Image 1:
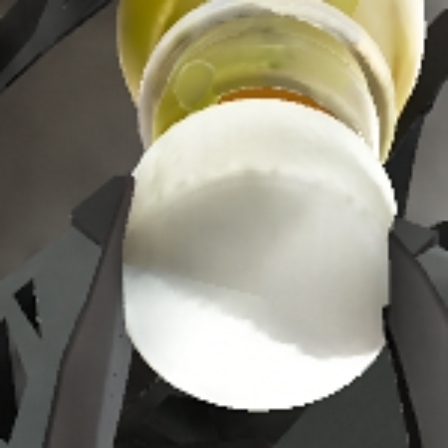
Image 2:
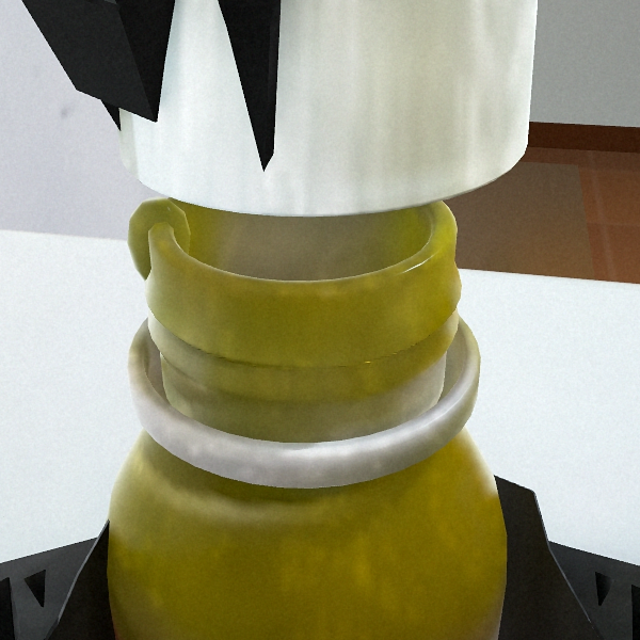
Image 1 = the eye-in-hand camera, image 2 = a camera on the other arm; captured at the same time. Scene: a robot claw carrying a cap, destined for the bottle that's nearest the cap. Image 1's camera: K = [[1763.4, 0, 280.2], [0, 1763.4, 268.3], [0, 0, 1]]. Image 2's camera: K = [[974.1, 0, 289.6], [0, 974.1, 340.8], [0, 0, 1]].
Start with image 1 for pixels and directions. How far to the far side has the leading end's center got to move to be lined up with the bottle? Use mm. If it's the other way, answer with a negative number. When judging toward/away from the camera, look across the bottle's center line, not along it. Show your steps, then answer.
Image 1: leading end at (260, 221), bottle at (258, 168)
Image 2: leading end at (321, 140), bottle at (291, 211)
Let g be the gap along the axis, d the offset away from image 1's camera, and s the offset to the right in image 1
s ≈ 0.5 mm
In image 1 it looks 6.1 mm out along the axis: 0.5 g + 0.87 d = 6.1
In image 2 it looks 5.4 mm out along the axis: 0.91 g - 0.3 d + 0.3 s = 5.4
Solving: g = 6.8 mm, d = 3.1 mm
So: -3.1

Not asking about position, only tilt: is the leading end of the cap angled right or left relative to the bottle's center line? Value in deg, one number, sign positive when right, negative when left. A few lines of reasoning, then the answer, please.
Leading end at (260, 221)
10 mm back along its center line: (259, 265)
If it were straight, that would be at (257, 269)
The difference has a component of 1.6 px right
At about 9.07 px/mm, that's 1.6 / 9.07 = 0.2 mm
Its tail end leans asin(0.2 / 10) = 1° that way, so its leading end points left
So: -1

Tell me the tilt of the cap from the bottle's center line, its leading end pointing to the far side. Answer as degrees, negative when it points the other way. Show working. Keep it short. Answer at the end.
If it were straight, the cap would be seen about 32° from end-on
It's seen about 29° from end-on
Its tail end leans 32 - 29 = 3° to the near side, so its leading end points to the far side
So: 3
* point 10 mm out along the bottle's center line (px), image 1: (256, 213)
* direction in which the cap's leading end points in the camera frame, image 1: [0.00, -0.50, 0.86]
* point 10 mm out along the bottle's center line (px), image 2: (289, 94)
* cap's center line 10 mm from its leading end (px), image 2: (319, 8)
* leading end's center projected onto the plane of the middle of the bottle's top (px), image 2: (321, 220)
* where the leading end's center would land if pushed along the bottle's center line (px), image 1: (261, 191)
